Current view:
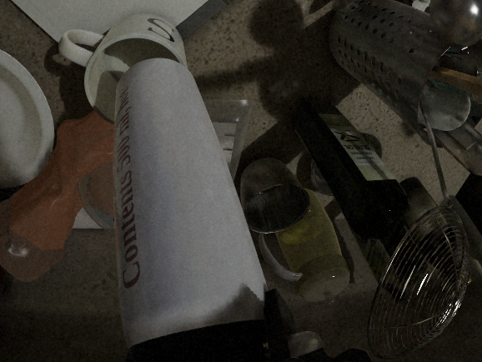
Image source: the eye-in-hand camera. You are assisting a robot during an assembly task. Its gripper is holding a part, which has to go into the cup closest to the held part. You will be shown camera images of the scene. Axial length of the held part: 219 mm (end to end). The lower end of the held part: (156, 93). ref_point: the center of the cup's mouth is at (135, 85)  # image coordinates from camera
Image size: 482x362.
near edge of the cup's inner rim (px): (141, 38)
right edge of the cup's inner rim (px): (184, 91)
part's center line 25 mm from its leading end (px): (159, 110)
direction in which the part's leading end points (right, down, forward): [-0.19, -0.76, 0.62]
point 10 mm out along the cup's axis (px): (135, 89)
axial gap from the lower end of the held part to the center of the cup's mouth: 8 mm
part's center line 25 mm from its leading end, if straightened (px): (155, 107)
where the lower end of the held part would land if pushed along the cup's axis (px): (156, 89)
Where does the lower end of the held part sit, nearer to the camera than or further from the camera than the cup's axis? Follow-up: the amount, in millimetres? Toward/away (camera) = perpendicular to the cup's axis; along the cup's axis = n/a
2 mm further
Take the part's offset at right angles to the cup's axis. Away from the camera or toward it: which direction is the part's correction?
Toward the camera.
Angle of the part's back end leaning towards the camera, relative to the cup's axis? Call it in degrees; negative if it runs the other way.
-7.6
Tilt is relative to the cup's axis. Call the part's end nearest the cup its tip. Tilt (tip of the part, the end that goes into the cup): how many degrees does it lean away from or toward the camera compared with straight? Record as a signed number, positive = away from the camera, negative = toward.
-7.6°
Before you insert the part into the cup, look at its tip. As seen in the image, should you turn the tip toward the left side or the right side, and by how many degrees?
The right side, 7.3 degrees
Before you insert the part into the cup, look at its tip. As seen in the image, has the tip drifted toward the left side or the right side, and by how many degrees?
The left side, 7.3 degrees
